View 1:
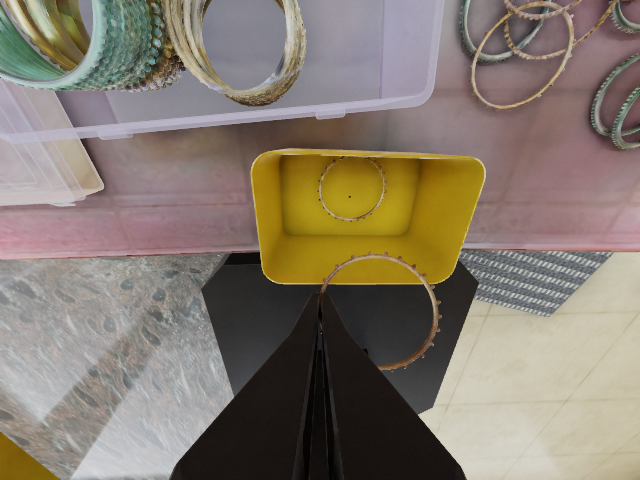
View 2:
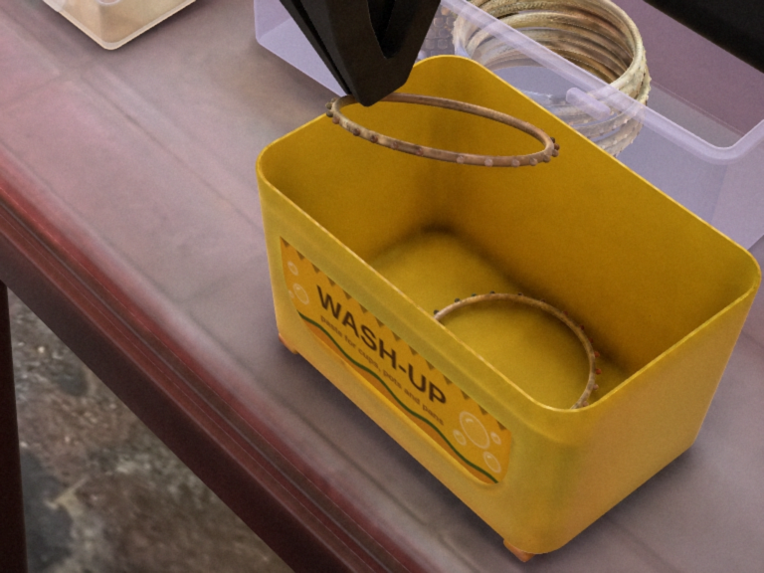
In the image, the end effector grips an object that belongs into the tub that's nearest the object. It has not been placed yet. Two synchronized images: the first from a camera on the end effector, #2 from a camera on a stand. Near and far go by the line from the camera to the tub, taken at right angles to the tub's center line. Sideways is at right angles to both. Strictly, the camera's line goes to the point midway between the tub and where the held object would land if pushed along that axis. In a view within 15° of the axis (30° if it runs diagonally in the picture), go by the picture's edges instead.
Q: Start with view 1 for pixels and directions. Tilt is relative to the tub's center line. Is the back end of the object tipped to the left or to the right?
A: left
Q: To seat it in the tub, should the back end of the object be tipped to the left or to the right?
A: right
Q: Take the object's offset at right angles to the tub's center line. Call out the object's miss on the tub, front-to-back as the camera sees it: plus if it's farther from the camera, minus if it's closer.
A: +22.3 mm
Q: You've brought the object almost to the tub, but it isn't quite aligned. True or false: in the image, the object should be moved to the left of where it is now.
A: False
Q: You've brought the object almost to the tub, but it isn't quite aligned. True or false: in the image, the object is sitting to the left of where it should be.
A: True
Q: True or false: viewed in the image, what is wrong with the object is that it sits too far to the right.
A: False
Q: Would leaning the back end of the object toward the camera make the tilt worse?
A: Yes
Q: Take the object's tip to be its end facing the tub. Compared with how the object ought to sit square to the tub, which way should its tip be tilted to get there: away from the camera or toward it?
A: Toward it
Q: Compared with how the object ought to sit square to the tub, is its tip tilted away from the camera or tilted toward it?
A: Away from the camera
